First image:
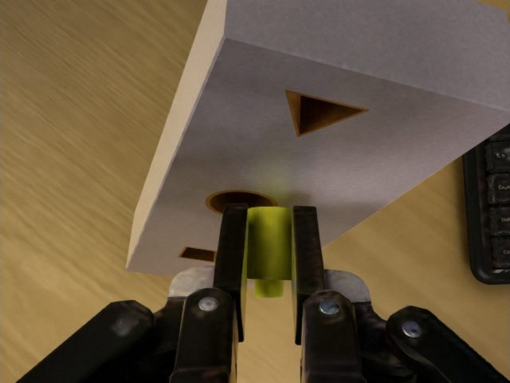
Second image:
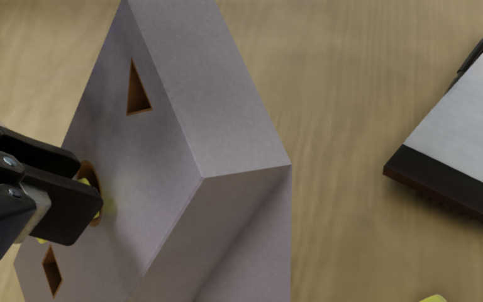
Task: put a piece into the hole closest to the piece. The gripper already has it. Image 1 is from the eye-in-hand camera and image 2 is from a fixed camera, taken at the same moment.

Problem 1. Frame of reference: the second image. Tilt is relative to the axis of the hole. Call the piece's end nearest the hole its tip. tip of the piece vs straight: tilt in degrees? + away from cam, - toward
-9°

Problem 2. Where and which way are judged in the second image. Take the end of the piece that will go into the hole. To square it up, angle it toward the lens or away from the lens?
Away from the lens

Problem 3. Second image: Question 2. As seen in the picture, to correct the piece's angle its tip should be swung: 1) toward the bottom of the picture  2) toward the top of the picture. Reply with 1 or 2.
1

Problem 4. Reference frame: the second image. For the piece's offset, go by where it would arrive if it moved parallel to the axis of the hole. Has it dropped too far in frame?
Yes

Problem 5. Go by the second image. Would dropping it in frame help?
No

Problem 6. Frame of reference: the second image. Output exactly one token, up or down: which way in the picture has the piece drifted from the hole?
down

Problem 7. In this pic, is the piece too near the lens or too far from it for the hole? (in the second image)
Too near

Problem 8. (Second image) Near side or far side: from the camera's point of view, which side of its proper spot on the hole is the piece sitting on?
Near side

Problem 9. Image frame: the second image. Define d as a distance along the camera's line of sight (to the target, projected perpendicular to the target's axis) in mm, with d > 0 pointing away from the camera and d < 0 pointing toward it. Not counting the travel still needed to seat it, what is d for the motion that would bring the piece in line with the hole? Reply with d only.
12
